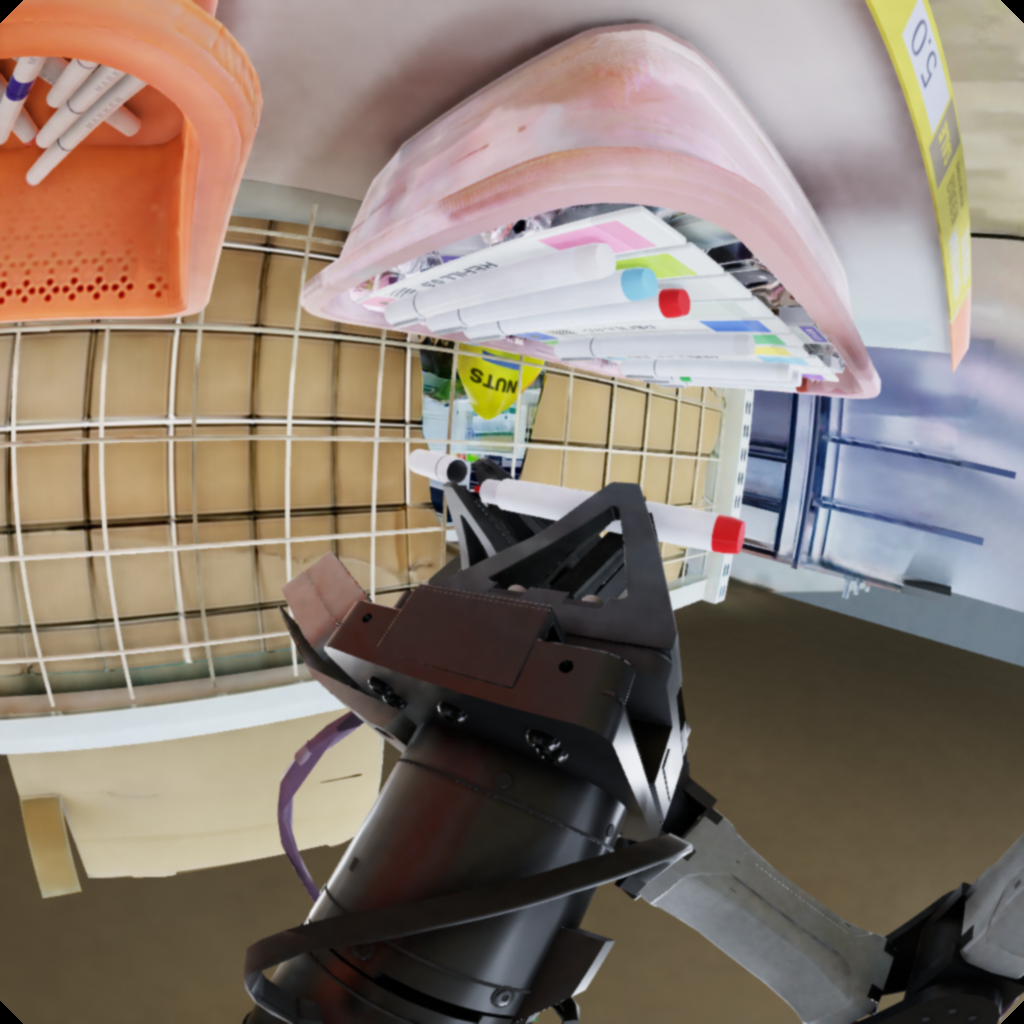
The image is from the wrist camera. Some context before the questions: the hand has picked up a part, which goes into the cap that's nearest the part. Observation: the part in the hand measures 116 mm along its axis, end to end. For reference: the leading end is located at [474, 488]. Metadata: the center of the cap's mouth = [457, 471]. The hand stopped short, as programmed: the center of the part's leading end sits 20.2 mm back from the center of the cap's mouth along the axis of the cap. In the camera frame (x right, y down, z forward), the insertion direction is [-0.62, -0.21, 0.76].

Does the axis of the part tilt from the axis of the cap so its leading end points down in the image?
yes
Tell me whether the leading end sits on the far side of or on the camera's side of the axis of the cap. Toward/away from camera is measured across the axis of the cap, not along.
camera's side
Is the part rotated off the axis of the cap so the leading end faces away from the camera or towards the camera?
towards
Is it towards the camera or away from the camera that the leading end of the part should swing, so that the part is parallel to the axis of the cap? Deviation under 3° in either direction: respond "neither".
away
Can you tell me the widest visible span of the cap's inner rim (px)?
24 px
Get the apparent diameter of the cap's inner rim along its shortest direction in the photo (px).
20 px
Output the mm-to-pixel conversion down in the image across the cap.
2.1
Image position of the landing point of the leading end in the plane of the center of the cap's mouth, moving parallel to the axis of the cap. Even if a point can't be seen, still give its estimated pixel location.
[451, 481]
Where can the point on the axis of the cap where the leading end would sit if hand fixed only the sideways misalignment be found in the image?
[481, 478]
